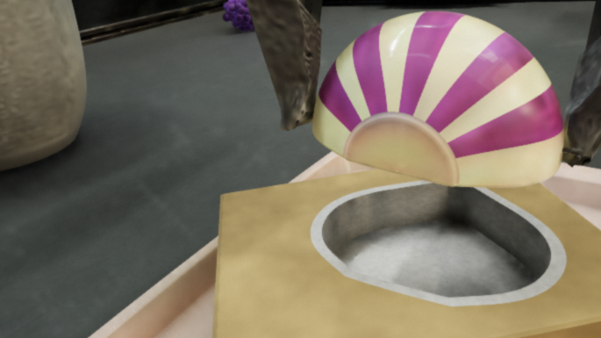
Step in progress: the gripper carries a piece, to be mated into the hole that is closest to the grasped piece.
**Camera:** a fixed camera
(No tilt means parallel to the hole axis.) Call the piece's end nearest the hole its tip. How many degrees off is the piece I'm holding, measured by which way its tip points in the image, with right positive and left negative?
-7°

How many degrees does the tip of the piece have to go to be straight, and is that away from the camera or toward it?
2°, away from the camera

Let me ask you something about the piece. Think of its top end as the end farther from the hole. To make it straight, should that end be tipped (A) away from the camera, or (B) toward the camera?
B

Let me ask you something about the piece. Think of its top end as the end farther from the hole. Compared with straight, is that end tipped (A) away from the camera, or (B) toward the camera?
A
